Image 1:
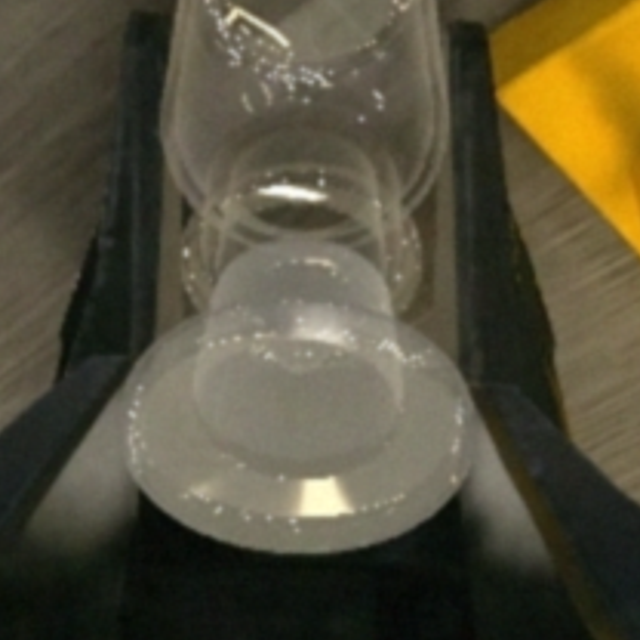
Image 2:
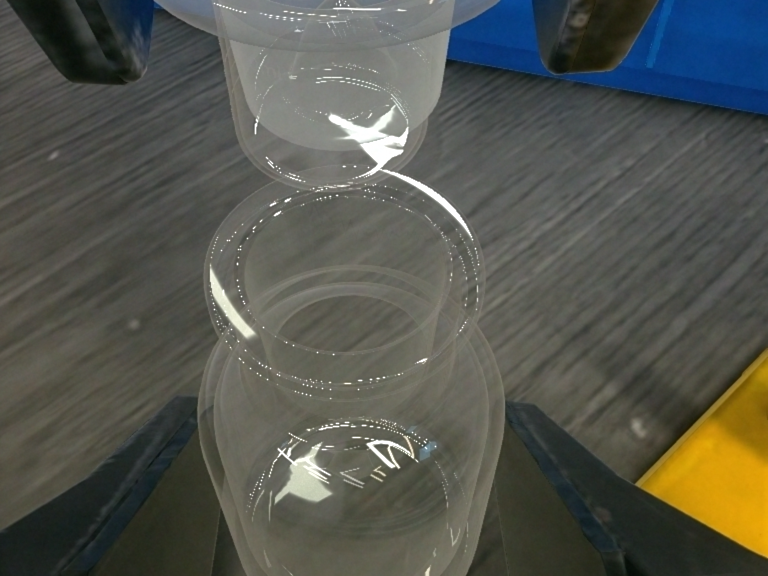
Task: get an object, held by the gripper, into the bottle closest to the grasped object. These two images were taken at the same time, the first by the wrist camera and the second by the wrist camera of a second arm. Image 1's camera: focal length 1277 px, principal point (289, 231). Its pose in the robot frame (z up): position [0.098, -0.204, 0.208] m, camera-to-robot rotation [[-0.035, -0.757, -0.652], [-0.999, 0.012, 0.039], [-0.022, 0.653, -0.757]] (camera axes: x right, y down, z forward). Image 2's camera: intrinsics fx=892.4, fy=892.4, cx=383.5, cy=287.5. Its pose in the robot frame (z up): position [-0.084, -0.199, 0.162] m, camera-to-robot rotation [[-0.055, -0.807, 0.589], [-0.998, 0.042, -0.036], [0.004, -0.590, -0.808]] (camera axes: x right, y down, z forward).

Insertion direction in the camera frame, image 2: [0.00, 0.59, 0.81]
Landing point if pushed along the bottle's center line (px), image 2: (347, 192)
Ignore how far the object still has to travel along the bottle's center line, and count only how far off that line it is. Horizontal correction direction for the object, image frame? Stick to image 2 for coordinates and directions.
left
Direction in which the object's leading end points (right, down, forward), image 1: [0.04, -0.64, 0.77]
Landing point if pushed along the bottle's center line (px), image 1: (303, 210)
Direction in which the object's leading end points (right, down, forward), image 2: [0.01, 0.60, 0.80]
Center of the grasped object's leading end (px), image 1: (301, 304)
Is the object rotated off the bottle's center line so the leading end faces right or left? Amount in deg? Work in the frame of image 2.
1° right
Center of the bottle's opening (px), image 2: (344, 264)
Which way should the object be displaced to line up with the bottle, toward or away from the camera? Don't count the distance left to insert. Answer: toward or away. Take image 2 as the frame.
toward
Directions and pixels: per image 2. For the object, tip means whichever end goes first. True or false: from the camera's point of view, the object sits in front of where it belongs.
False
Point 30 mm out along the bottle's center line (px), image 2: (333, 59)
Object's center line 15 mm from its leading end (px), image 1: (298, 397)
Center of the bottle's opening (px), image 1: (300, 273)
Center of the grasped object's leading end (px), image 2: (343, 81)
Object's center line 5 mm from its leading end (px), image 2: (340, 43)
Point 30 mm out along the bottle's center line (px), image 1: (296, 445)
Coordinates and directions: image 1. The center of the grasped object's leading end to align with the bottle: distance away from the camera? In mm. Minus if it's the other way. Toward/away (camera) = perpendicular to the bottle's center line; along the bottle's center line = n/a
+11.3
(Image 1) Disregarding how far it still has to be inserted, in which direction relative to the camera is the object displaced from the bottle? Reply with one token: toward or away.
toward
